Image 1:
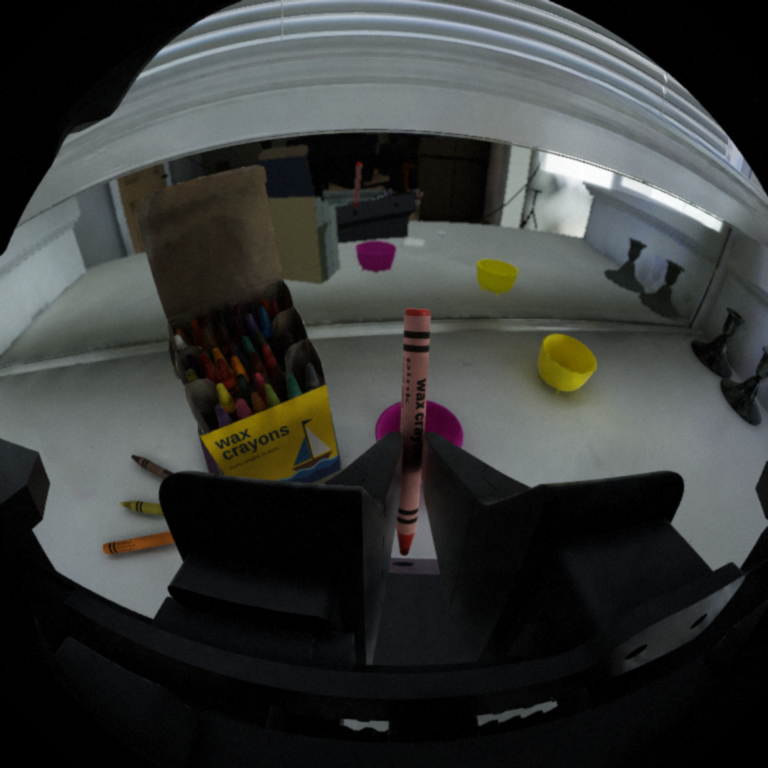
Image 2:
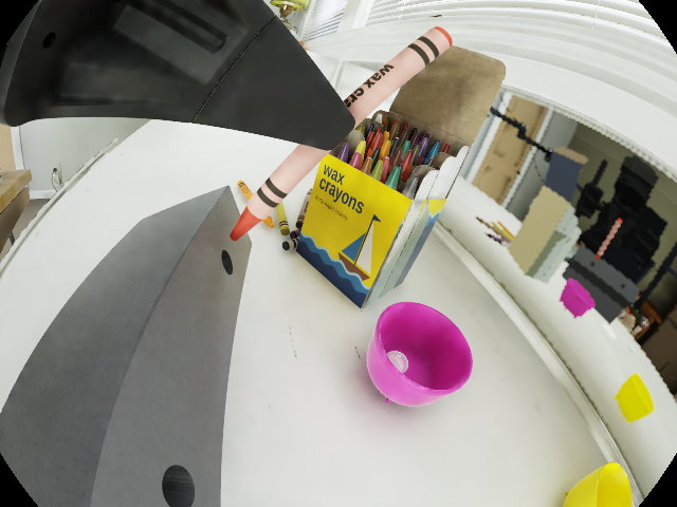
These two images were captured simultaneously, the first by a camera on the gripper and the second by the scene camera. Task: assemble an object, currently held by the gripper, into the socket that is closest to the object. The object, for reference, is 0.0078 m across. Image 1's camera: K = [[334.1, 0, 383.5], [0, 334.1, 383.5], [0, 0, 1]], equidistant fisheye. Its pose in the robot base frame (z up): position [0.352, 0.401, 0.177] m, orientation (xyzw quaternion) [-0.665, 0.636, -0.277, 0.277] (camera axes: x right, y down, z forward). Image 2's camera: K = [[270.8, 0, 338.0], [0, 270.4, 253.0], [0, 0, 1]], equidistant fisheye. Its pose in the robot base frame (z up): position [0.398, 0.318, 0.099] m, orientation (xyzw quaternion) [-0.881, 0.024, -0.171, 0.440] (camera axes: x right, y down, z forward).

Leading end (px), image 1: (404, 553)
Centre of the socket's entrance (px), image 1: (403, 564)
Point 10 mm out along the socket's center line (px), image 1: (404, 541)
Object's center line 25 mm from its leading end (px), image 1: (407, 503)
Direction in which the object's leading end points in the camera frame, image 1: [-0.02, 0.97, 0.24]
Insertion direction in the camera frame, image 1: [-0.04, 0.95, -0.32]
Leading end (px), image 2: (233, 238)
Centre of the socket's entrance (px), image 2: (227, 262)
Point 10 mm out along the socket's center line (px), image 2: (252, 254)
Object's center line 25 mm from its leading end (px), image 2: (280, 183)
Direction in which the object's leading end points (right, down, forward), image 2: [-0.71, 0.63, 0.31]
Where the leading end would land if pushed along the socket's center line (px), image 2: (217, 243)
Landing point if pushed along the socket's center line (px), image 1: (403, 568)
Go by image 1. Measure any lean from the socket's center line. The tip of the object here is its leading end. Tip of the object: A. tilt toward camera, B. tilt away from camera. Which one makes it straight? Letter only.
A
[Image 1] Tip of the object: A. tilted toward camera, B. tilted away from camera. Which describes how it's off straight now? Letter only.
B
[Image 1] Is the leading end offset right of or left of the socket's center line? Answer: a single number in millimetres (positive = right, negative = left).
+0.3
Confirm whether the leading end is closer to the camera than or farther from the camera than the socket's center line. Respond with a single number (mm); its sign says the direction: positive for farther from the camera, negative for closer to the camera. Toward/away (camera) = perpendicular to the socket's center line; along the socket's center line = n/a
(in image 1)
-8.5
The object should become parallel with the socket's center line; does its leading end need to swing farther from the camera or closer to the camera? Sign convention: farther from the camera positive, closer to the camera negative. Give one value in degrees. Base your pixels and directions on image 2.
-19
